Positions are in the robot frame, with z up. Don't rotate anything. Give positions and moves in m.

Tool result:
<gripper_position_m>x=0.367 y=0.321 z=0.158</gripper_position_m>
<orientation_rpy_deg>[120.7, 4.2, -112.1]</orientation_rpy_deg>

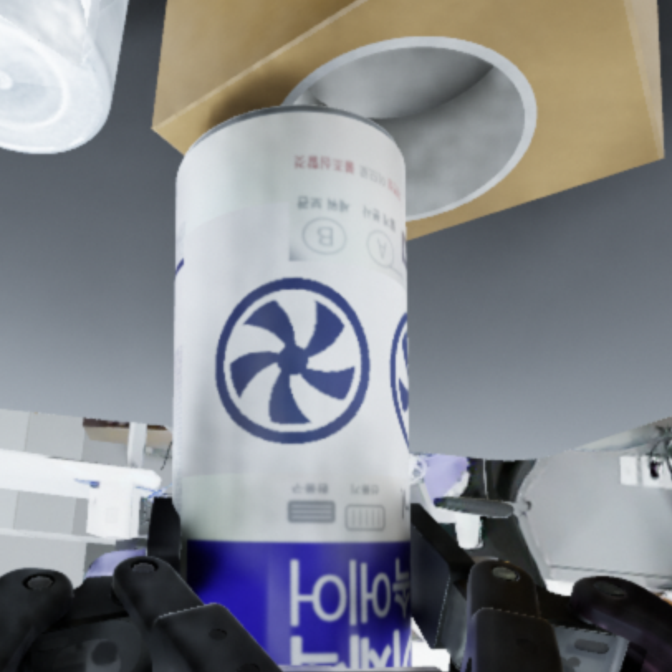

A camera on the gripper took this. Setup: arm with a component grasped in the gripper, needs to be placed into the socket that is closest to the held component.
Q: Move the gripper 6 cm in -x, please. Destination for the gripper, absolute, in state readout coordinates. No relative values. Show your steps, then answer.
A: Now at x=0.367 y=0.321 z=0.158
Move by x=-0.060 y=0.000 z=0.000
x: 0.367 - 0.060 = 0.307
y: 0.321 + 0.000 = 0.321
z: 0.158 + 0.000 = 0.158
Answer: x=0.307 y=0.321 z=0.158
